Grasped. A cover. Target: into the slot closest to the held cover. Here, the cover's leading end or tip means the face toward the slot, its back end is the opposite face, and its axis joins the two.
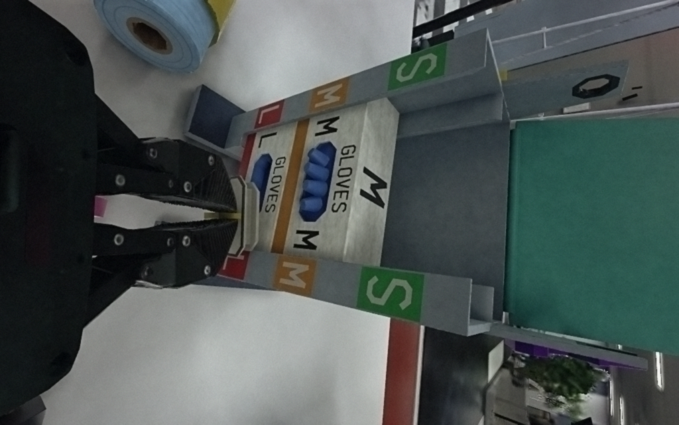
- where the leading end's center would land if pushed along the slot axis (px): (261, 220)
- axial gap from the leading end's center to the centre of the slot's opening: 11.1 mm
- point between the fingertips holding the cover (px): (228, 215)
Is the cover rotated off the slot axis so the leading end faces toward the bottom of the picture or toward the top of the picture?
up
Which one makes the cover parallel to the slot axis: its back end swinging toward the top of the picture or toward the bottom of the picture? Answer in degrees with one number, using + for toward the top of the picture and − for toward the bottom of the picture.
13
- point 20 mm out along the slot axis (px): (236, 177)
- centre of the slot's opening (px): (257, 185)
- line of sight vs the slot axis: 57°
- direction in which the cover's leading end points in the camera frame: [0.63, 0.04, 0.77]
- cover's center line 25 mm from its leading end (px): (216, 215)
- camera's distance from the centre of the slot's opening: 24.8 cm
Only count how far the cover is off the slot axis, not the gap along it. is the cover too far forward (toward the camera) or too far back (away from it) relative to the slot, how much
too far forward, 21.4 mm
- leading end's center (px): (249, 216)
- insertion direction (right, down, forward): [0.58, 0.26, 0.77]
